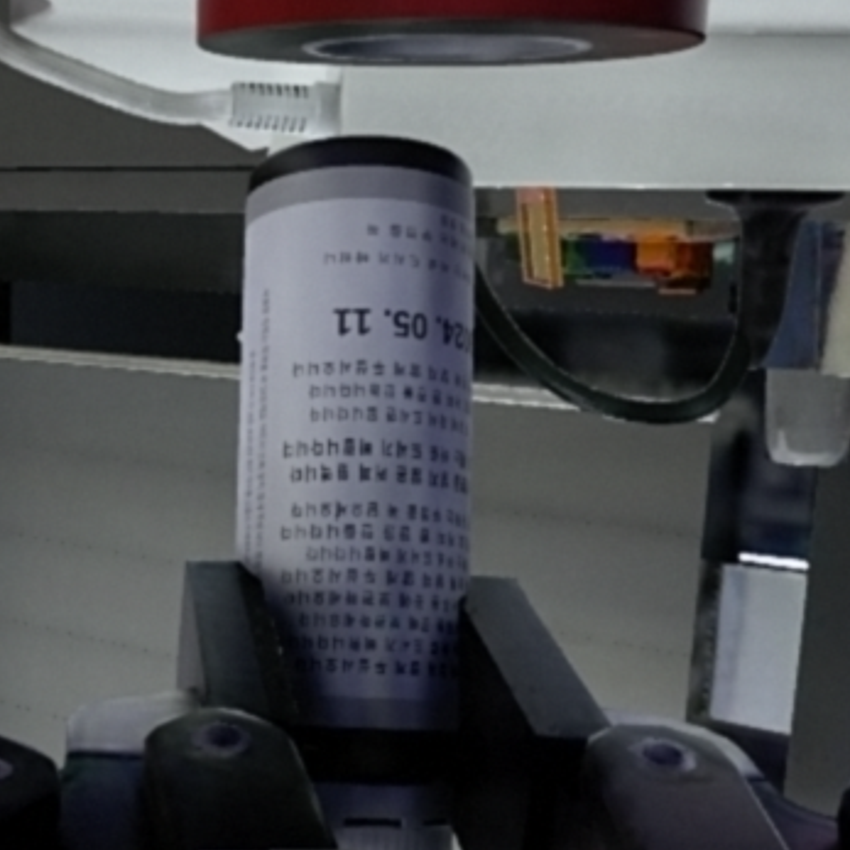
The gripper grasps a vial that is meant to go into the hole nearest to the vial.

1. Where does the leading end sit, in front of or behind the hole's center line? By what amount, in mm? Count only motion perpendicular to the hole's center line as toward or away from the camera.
Unclear from this view: somewhere between 4 mm in front and 8 mm behind. I'd look again from closer, or from another side.
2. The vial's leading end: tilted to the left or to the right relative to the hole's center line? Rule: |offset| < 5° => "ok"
ok
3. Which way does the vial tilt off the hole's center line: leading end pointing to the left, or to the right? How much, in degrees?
1.7° left
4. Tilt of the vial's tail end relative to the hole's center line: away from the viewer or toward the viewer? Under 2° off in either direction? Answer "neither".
Toward
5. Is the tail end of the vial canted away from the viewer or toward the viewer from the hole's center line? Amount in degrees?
18.7° toward
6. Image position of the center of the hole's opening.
[444, 49]
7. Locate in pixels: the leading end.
[360, 170]
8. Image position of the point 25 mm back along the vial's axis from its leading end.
[354, 401]
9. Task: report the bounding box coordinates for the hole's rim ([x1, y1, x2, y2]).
[315, 36, 577, 59]
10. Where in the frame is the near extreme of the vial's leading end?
[358, 129]
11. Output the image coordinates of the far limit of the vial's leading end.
[361, 205]
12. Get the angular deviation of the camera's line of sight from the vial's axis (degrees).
70.4
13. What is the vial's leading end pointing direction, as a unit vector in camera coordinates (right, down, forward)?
[0.04, -0.99, 0.11]
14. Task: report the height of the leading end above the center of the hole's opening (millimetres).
12
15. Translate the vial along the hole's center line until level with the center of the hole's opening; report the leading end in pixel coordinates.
[365, 47]
